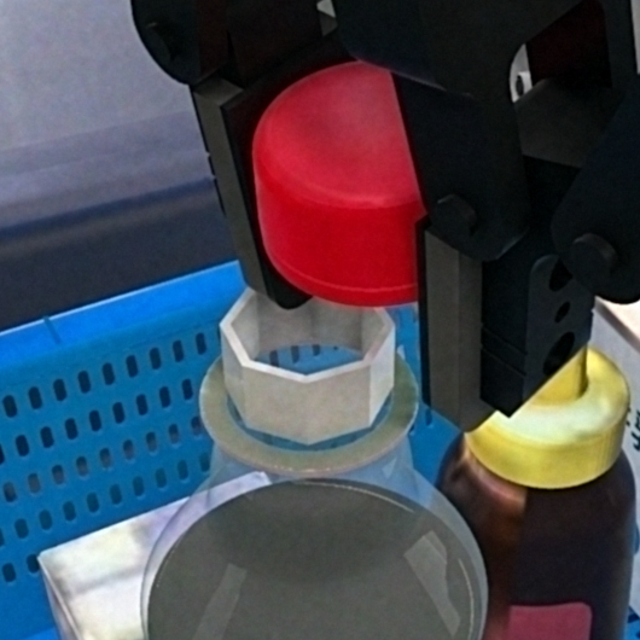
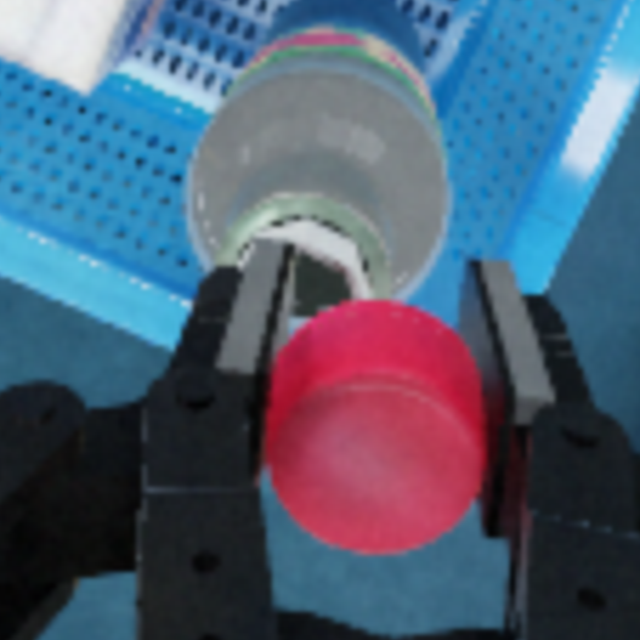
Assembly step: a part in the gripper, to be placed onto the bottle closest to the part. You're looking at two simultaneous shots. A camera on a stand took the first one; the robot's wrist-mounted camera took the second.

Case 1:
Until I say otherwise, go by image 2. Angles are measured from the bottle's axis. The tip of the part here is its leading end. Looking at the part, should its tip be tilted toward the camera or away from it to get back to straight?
away

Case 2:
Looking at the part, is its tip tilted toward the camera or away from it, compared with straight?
toward

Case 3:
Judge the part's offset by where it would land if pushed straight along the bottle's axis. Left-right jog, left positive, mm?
14 mm
